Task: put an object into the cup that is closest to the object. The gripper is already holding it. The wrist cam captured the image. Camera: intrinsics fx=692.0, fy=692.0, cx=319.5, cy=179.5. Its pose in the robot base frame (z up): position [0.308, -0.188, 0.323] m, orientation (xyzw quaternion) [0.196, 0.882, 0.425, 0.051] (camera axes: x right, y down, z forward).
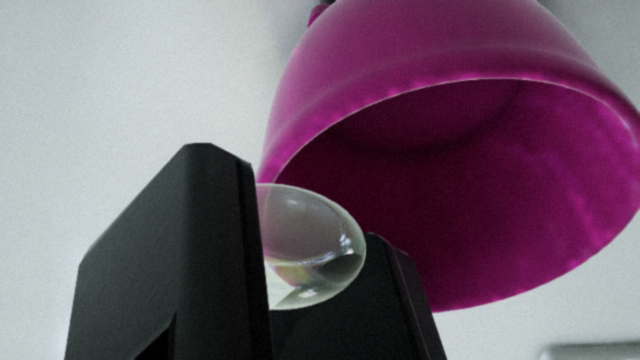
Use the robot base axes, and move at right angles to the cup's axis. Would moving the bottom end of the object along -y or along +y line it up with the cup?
+y

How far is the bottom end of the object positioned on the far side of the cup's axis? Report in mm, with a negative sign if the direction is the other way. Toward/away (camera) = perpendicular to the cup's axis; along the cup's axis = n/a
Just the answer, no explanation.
-25.9

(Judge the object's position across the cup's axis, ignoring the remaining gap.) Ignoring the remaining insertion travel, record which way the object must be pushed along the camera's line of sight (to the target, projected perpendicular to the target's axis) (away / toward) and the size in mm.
Away, 25.9 mm

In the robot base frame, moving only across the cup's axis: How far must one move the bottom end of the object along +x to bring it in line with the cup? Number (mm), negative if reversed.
-14.5

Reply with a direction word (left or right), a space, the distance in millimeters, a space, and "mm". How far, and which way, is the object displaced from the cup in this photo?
left 21.5 mm

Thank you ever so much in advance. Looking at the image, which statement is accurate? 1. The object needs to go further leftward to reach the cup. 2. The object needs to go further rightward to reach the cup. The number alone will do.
2

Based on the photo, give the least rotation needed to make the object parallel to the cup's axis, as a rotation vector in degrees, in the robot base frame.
[-1, -7, 0]

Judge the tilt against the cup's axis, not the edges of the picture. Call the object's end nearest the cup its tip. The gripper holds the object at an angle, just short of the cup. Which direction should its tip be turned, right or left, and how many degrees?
Left, 6.8 degrees

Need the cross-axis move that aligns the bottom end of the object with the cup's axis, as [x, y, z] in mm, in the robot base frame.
[-14.5, 30.3, 0.0]
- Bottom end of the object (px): [273, 227]
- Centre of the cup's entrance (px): [449, 218]
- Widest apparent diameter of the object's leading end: 177 px
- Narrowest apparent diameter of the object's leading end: 98 px
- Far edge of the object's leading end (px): [290, 271]
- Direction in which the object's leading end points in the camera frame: [0.04, -0.79, 0.61]
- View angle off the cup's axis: 55.6°
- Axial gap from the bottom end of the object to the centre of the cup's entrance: 15.5 mm
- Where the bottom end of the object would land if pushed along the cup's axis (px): [269, 121]
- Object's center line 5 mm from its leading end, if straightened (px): [275, 267]
